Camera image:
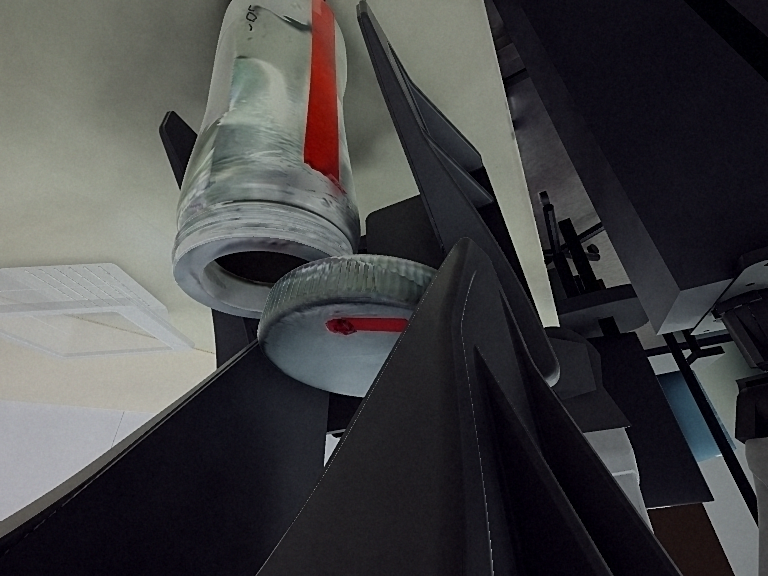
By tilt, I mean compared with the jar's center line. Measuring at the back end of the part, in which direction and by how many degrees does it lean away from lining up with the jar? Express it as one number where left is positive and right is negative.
+10°
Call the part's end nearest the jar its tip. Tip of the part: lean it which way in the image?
Left
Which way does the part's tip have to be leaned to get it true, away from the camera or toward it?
Toward
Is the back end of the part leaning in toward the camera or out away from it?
toward
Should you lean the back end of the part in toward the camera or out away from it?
away
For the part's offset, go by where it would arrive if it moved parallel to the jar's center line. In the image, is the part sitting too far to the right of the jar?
Yes
